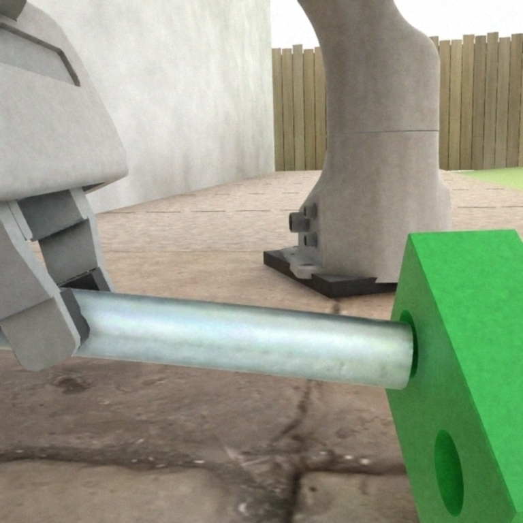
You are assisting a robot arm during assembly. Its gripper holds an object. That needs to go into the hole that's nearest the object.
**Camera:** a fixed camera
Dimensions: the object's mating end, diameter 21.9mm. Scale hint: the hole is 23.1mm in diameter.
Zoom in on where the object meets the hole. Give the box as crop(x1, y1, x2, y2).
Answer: crop(220, 210, 520, 510)
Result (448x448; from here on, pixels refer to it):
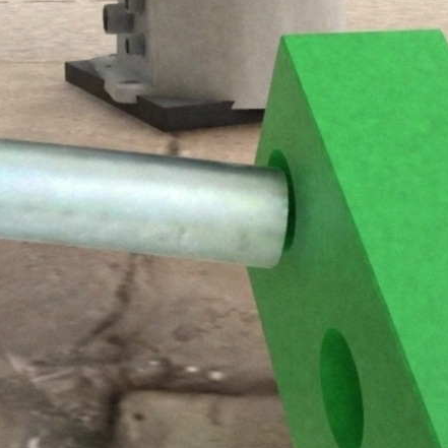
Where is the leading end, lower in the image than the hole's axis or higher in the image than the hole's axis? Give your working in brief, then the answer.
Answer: Leading end at (277, 218), hole at (280, 200)
Gap along the axis ≈ 3.0 mm
Pushed straight in, it lands at (291, 217)
Its miss has a component of 17.5 px down in the image
Scale that way ≈ 4.61 px/mm
Offset = 17.5 / 4.61 = 3.8 mm
Answer: lower
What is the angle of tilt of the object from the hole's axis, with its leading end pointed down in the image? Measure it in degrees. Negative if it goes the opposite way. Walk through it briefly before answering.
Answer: Leading end at (277, 218)
50 mm back along its center line: (46, 194)
If it were straight, that would be at (45, 229)
The difference has a component of 34.5 px up in the image
At about 4.72 px/mm, that's 34.5 / 4.72 = 7.3 mm
Its tail end leans asin(7.3 / 50) = 8° that way, so its leading end points down in the image
Answer: +8
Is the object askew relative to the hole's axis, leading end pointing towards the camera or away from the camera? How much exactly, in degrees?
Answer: 3° towards
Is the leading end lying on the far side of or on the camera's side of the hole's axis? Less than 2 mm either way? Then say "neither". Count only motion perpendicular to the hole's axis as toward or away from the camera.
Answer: camera's side
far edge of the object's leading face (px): (266, 218)
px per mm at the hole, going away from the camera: 1.2
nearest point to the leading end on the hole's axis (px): (266, 201)
